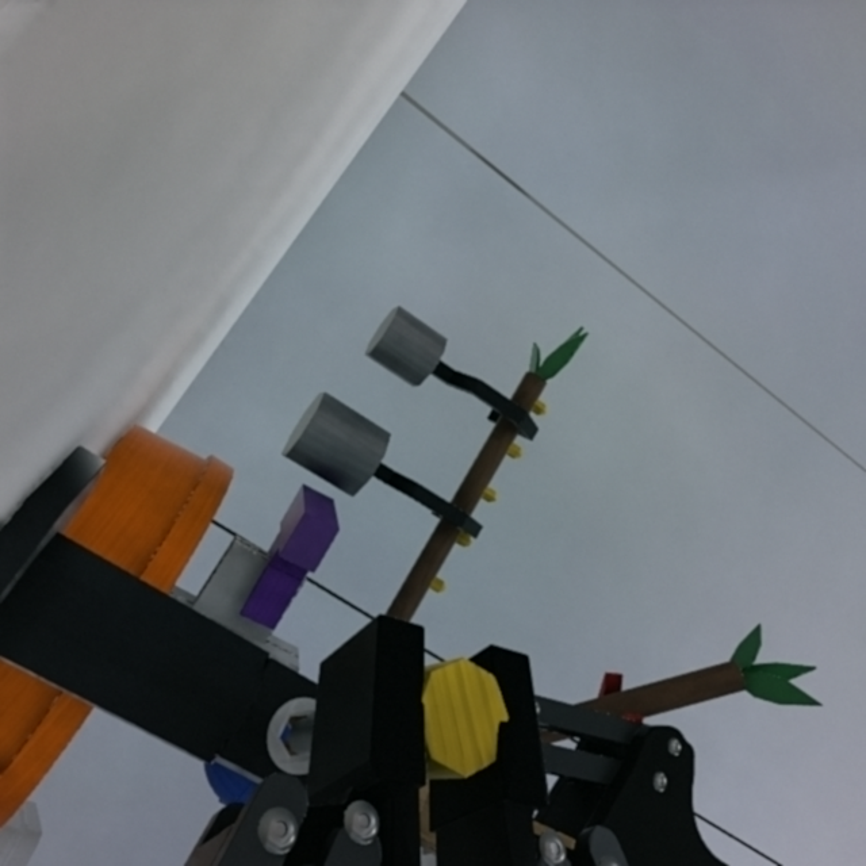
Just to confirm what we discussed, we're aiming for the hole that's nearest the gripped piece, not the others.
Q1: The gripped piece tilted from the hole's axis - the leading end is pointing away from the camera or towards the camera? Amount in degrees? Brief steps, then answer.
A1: If it were straight, the gripped piece would be seen about 20° from end-on
It's seen about 23° from end-on
Its tail end leans 23 - 20 = 3° away from the camera, so its leading end points towards the camera
Final answer: Towards, 3 degrees

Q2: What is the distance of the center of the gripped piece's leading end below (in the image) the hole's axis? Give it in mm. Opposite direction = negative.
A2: 0.6

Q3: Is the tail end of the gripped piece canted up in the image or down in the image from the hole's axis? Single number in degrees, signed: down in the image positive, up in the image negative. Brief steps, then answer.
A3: Leading end at (294, 737)
50 mm back along its center line: (440, 718)
If it were straight, that would be at (419, 753)
The difference has a component of 37.7 px up in the image
At about 7.87 px/mm, that's 37.7 / 7.87 = 4.8 mm
Its tail end leans asin(4.8 / 50) = 6° that way, so its leading end points down in the image
Final answer: -6

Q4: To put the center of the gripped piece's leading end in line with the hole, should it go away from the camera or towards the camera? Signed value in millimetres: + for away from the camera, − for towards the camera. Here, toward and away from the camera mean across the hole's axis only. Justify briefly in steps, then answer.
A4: Leading end at (294, 737), hole at (302, 735)
Gap along the axis ≈ 4.9 mm
Pushed straight in, it lands at (286, 736)
Its miss has a component of 15.3 px towards the camera
Scale that way ≈ 4.85 px/mm
Offset = 15.3 / 4.85 = 3.2 mm
Final answer: 3.2
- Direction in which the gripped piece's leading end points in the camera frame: [-0.54, 0.36, 0.76]
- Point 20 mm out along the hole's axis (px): (341, 740)
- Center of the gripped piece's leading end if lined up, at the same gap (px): (310, 736)
